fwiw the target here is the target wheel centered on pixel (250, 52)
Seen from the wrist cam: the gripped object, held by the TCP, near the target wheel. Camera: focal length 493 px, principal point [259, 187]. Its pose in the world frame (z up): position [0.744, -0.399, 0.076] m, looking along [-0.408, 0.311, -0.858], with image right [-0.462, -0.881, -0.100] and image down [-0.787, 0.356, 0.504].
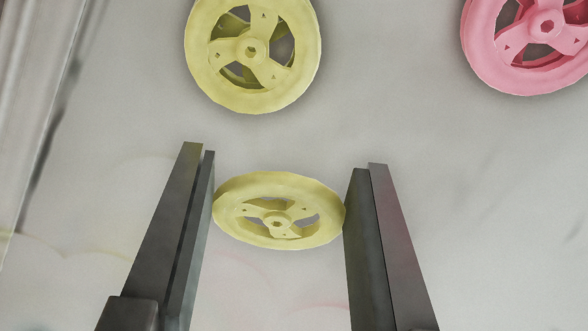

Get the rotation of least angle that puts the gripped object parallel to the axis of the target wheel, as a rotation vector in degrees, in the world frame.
[14, 23, 0]
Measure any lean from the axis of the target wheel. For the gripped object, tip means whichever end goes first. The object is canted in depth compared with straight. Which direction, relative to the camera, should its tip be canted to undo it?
Away from the camera
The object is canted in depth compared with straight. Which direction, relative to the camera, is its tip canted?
Toward the camera
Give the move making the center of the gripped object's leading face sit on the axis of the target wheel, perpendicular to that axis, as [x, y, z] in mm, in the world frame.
[31.1, -7.7, 0.0]
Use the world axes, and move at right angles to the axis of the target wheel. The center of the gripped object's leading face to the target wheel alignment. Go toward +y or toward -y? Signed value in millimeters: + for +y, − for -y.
-7.7
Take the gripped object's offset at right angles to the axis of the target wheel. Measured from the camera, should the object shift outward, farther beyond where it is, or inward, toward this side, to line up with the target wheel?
Inward
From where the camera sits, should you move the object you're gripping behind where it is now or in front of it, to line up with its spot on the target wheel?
In front
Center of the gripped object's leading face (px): [278, 204]
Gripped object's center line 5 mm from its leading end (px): [276, 224]
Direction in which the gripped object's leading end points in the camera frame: [0.12, -0.84, 0.53]
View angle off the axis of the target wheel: 16 degrees
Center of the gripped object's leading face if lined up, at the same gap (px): [243, 69]
